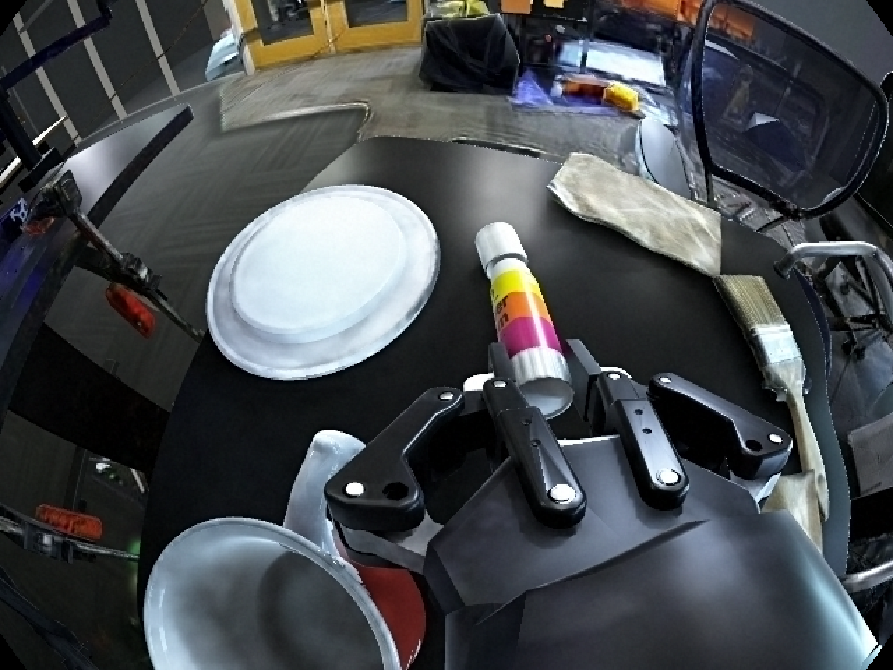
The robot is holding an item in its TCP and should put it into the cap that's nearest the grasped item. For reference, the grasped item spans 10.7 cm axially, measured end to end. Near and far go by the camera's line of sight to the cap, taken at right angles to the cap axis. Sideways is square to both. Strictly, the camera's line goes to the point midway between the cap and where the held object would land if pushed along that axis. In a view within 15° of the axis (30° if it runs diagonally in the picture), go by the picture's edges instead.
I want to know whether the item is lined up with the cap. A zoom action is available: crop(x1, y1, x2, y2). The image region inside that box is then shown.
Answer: crop(430, 230, 630, 430)
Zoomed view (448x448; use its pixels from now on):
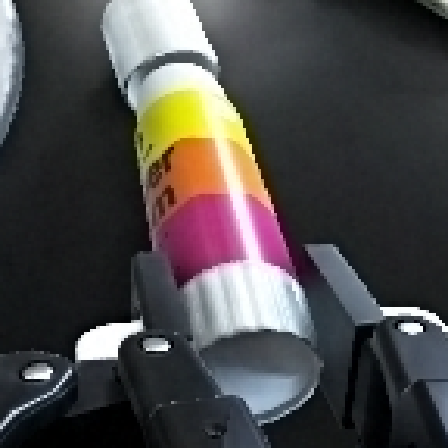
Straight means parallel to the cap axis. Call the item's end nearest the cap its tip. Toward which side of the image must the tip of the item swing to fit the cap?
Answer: Left
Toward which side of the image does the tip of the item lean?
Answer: Right
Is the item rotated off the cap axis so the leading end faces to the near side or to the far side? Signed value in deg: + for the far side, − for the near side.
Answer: 22
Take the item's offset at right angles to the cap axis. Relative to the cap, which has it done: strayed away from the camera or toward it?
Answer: toward
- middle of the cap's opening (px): [171, 83]
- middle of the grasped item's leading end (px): [178, 97]
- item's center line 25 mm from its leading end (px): [191, 144]
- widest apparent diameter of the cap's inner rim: 93 px
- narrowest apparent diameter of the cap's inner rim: 58 px
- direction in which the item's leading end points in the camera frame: [0.00, -0.63, 0.77]
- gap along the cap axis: 0.8 cm
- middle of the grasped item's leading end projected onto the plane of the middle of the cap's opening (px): [170, 77]
